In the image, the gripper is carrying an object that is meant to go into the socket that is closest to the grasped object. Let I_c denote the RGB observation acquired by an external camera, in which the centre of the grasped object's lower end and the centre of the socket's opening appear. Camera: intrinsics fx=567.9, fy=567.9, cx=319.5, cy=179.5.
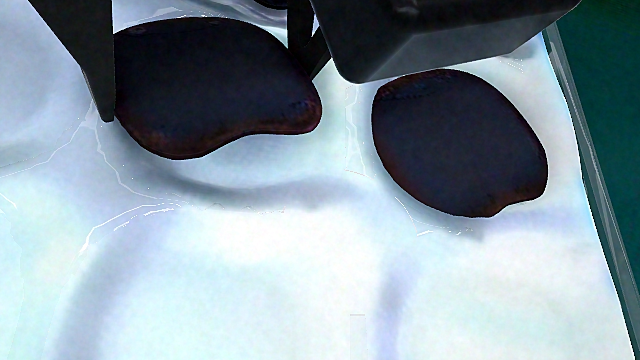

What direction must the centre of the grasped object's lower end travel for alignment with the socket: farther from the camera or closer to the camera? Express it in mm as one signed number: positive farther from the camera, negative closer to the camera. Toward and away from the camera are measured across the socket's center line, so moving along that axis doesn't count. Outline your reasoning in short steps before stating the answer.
Leading end at (211,83), socket at (222,99)
Gap along the axis ≈ 11.6 mm
Pushed straight in, it lands at (211,103)
Its miss has a component of 4.3 px closer to the camera
Scale that way ≈ 1.97 px/mm
Offset = 4.3 / 1.97 = 2.2 mm
=> 2.2
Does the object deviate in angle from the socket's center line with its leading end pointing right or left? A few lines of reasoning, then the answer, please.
Leading end at (211,83)
10 mm back along its center line: (214,61)
If it were straight, that would be at (212,65)
The difference has a component of 1.2 px right
At about 2.81 px/mm, that's 1.2 / 2.81 = 0.4 mm
Its top leans asin(0.4 / 10) = 2° that way, so its leading end points left
=> Left
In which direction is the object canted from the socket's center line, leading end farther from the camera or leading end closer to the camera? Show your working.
If it were straight, the object would be seen about 41° from end-on
It's seen about 52° from end-on
Its top leans 52 - 41 = 11° farther from the camera, so its leading end points closer to the camera
=> Closer
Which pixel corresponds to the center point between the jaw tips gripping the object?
(209,92)
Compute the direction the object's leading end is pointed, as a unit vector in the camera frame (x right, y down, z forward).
[-0.21, 0.68, 0.70]
